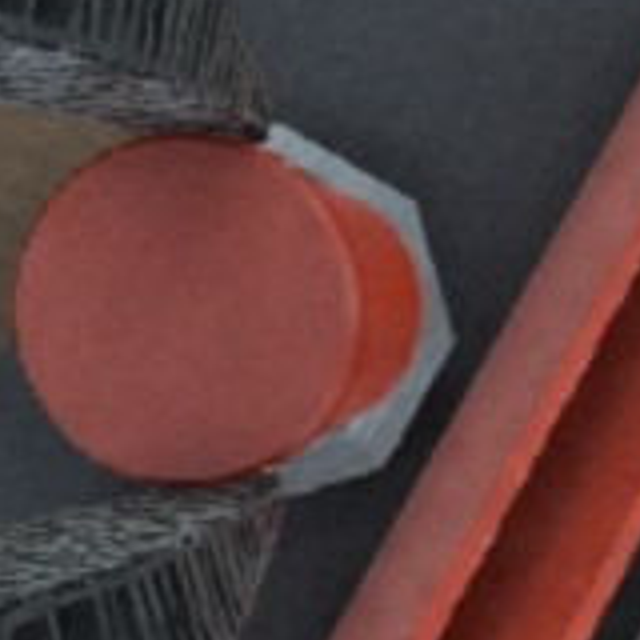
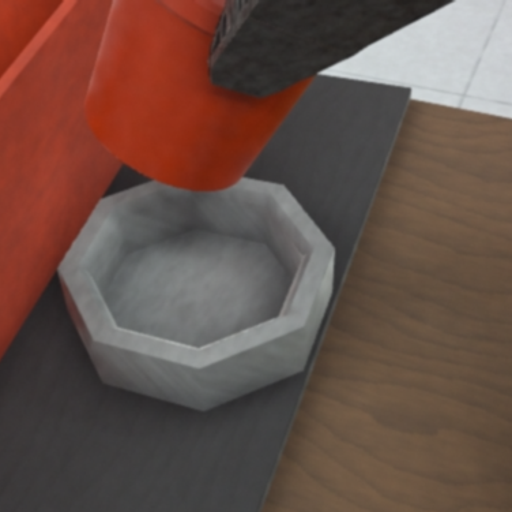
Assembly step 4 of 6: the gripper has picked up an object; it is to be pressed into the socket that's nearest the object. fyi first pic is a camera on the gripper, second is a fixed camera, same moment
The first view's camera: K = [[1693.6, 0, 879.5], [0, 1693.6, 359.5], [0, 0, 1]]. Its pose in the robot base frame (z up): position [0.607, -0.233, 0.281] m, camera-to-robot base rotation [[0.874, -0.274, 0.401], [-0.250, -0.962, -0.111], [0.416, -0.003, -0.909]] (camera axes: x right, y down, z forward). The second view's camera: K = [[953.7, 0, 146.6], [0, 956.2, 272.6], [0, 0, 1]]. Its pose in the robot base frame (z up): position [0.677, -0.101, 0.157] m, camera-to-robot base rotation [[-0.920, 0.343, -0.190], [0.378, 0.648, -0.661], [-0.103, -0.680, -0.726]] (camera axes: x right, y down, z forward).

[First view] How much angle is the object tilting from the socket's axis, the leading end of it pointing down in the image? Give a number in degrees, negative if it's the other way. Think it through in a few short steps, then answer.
Leading end at (303, 307)
30 mm back along its center line: (197, 310)
If it were straight, that would be at (331, 299)
The difference has a component of 11.6 px down in the image
At about 8.71 px/mm, that's 11.6 / 8.71 = 1.3 mm
Its rear end leans asin(1.3 / 30) = 2° that way, so its leading end points up in the image
So: -2
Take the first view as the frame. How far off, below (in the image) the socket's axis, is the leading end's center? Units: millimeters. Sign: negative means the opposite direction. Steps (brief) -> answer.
Leading end at (303, 307), socket at (258, 316)
Gap along the axis ≈ 33.7 mm
Pushed straight in, it lands at (279, 314)
Its miss has a component of 2.2 px up in the image
Scale that way ≈ 6.69 px/mm
Offset = 2.2 / 6.69 = 0.3 mm
So: -0.3
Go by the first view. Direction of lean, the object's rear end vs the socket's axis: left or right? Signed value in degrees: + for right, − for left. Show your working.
Leading end at (303, 307)
30 mm back along its center line: (197, 310)
If it were straight, that would be at (331, 299)
The difference has a component of 131.5 px left
At about 9.24 px/mm, that's 131.5 / 9.24 = 14.2 mm
Its rear end leans asin(14.2 / 30) = 28° that way, so its leading end points right
So: -28
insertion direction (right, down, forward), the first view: [-0.42, 0.00, 0.91]
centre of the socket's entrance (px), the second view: (194, 258)
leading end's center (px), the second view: (165, 134)
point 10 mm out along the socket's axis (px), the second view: (190, 223)
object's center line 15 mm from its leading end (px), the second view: (198, 66)
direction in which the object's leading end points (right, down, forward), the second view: [-0.37, 0.70, 0.61]
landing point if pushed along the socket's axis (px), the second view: (180, 261)
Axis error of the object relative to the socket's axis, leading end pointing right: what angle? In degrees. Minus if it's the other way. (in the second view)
-28
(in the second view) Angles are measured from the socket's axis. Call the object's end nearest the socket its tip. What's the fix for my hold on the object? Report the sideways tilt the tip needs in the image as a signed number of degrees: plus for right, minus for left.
28°
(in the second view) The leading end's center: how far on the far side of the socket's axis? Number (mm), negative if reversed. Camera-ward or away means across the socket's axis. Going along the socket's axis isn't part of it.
-0.5
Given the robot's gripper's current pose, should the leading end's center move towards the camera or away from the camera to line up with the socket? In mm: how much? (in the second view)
0.5 mm away
